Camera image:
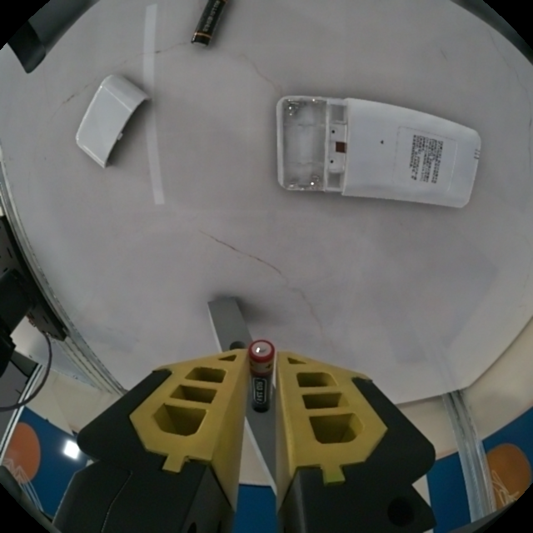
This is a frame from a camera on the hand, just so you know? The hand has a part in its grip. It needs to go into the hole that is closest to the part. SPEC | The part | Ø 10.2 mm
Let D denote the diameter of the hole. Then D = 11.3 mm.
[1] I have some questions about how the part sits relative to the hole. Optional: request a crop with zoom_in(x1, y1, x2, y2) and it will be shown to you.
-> zoom_in(200, 330, 300, 430)
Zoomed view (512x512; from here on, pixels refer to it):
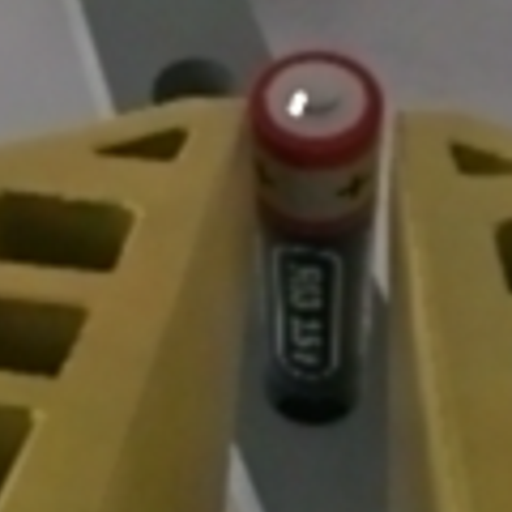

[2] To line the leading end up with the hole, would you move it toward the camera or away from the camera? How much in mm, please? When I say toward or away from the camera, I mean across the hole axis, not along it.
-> away, 2 mm

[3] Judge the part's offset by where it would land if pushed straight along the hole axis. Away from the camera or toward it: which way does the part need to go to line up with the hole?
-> away

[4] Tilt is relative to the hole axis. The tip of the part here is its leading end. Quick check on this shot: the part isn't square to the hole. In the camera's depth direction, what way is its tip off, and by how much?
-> Toward the camera, 4.0°

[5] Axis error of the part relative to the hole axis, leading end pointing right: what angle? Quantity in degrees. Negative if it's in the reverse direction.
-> 1.3

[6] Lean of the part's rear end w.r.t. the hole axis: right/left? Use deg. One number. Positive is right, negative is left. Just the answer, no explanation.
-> -1.3

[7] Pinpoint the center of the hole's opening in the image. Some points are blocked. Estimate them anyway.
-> [314, 380]

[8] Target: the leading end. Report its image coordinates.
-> [316, 356]

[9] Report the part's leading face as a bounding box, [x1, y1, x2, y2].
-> [265, 314, 366, 400]

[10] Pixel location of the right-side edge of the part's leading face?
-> [366, 358]

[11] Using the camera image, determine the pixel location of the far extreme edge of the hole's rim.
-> [316, 335]

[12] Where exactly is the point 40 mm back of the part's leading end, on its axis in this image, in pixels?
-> [316, 126]

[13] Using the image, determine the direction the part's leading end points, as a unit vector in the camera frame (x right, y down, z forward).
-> [-0.02, 0.85, 0.52]

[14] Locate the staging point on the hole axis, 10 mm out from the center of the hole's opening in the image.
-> [315, 346]

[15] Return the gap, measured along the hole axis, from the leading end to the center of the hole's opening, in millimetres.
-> 11 mm

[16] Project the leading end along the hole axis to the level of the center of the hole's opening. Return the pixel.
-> [314, 392]

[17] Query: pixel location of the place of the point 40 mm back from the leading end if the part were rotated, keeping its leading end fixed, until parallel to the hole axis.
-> [326, 156]
